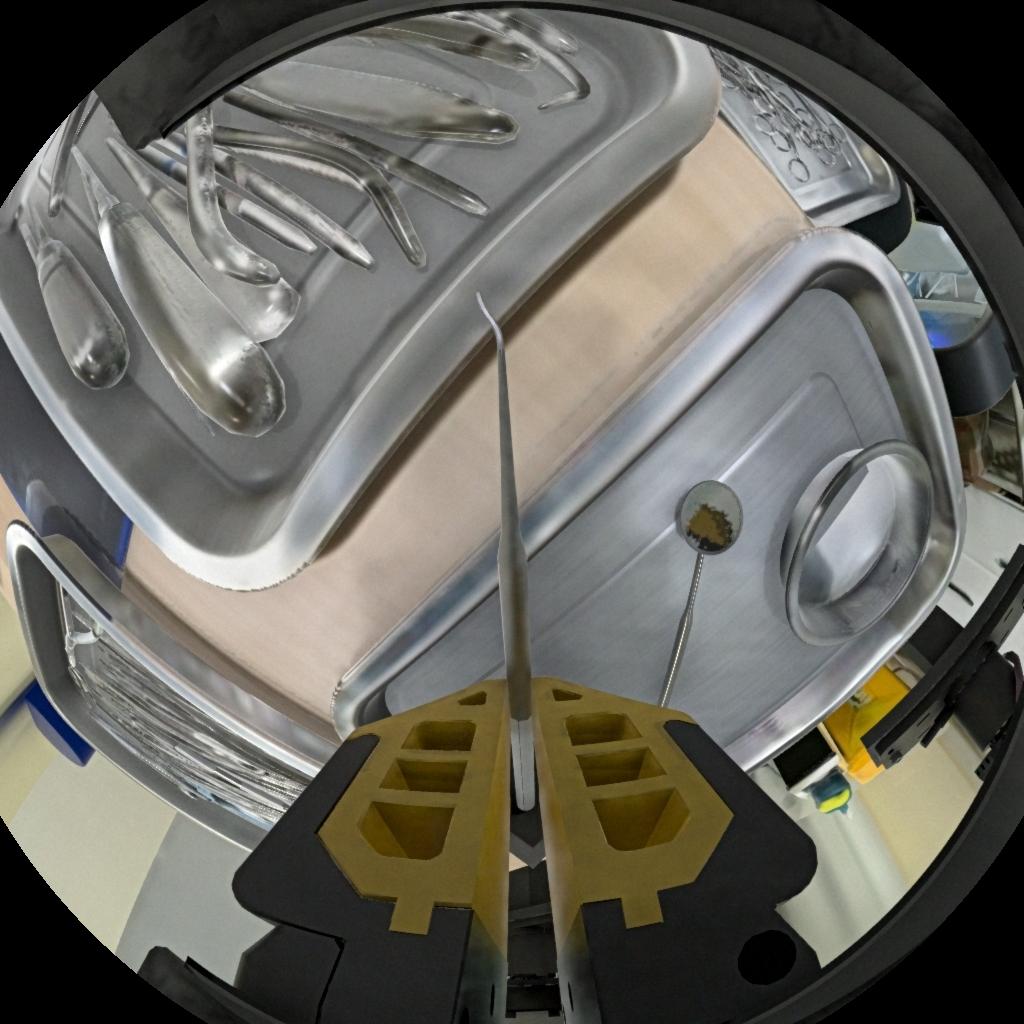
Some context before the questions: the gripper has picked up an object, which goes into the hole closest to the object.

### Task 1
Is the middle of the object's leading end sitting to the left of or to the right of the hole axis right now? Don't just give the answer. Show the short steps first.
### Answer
Leading end at (525, 804), hole at (515, 800)
Gap along the axis ≈ 0.5 mm
Pushed straight in, it lands at (525, 804)
Its miss has a component of 9.9 px to the right
Scale that way ≈ 3.21 px/mm
Offset = 9.9 / 3.21 = 3.1 mm
Answer: Right
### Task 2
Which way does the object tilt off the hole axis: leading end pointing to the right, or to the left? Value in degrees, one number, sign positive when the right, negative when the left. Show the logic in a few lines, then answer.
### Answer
Leading end at (525, 804)
50 mm back along its center line: (520, 707)
If it were straight, that would be at (522, 706)
The difference has a component of 2.2 px to the left
At about 4.41 px/mm, that's 2.2 / 4.41 = 0.5 mm
Its rear end leans asin(0.5 / 50) = 1° that way, so its leading end points to the right
Answer: 1
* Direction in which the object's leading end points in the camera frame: [0.05, 0.92, 0.38]
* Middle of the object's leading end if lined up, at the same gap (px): (515, 800)
